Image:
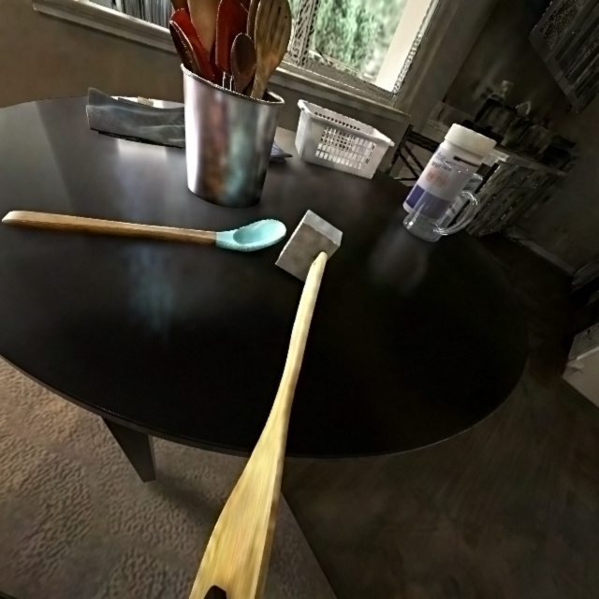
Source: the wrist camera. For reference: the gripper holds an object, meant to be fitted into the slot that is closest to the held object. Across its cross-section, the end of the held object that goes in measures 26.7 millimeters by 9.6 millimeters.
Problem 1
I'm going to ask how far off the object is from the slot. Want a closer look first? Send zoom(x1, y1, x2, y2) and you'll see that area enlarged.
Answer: zoom(290, 230, 390, 330)
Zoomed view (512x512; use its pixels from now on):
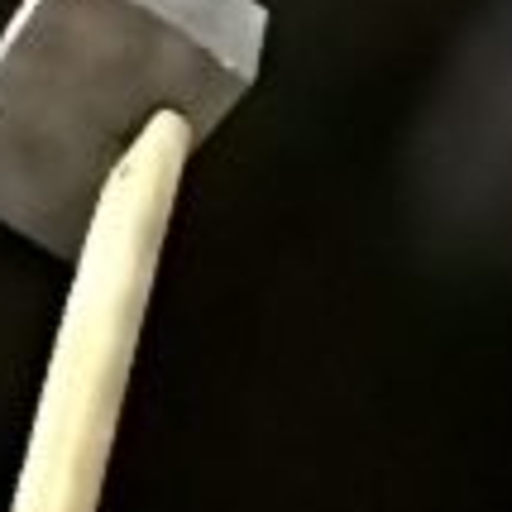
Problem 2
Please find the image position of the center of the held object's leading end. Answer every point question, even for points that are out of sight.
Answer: (149, 152)
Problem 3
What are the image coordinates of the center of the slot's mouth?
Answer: (140, 139)
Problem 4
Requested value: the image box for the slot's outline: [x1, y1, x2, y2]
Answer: [94, 88, 189, 187]
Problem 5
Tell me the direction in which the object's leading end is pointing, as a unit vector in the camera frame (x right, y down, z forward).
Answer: [0.20, -0.65, 0.73]
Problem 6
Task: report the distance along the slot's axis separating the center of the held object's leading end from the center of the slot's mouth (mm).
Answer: 18.5
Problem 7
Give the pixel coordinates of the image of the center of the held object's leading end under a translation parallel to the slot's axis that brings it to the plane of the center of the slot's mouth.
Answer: (161, 112)
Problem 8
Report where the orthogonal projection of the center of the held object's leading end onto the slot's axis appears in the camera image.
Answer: (128, 180)
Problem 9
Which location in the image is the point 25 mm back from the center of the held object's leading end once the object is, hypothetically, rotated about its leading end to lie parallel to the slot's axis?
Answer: (132, 212)
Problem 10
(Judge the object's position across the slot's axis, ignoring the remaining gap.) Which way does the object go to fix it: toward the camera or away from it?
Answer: Away from the camera, 9.0 mm.
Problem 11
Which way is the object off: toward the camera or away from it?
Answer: Toward the camera, 9.0 mm.
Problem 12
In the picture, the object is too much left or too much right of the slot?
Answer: Too much right
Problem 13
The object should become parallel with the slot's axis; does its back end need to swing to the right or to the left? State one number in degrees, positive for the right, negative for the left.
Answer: -1
